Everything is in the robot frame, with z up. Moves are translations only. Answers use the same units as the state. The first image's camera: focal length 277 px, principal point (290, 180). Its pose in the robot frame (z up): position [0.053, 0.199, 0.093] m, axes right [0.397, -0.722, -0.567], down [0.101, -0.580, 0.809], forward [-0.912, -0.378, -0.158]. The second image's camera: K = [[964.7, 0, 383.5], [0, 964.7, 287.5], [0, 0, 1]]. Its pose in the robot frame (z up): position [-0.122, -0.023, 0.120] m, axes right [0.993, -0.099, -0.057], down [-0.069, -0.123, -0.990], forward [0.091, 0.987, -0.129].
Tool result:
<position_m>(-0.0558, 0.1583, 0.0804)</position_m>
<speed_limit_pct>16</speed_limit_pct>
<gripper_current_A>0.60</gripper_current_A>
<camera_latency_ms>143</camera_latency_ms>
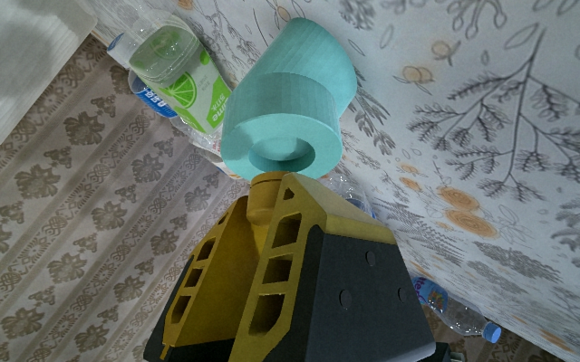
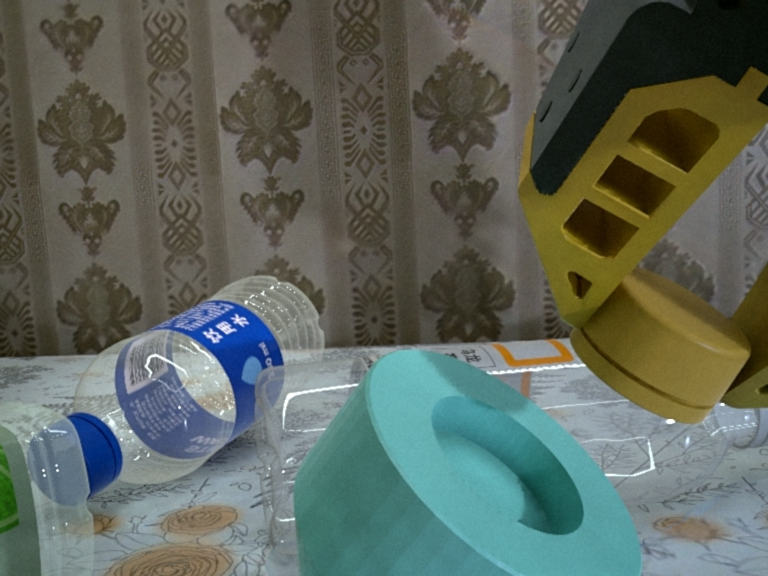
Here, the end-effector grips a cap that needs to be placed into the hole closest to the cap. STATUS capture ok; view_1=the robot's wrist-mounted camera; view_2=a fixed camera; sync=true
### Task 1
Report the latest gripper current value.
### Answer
0.60 A
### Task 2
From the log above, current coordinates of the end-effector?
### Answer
(-0.0558, 0.1583, 0.0804)
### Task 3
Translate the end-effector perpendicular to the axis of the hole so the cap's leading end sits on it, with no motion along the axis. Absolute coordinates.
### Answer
(-0.0673, 0.1500, 0.0850)
